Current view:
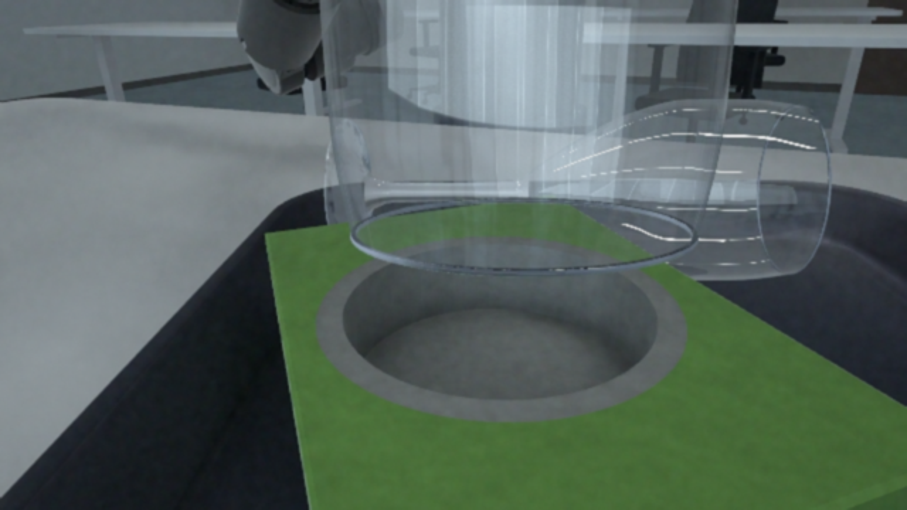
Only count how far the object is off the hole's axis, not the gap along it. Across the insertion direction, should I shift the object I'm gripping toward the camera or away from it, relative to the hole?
I should shift it away from the camera.

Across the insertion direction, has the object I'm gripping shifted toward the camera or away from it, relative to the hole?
It has shifted toward the camera.

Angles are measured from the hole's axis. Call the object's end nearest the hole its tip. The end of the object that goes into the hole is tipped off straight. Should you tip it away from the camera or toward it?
away

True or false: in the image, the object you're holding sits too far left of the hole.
False
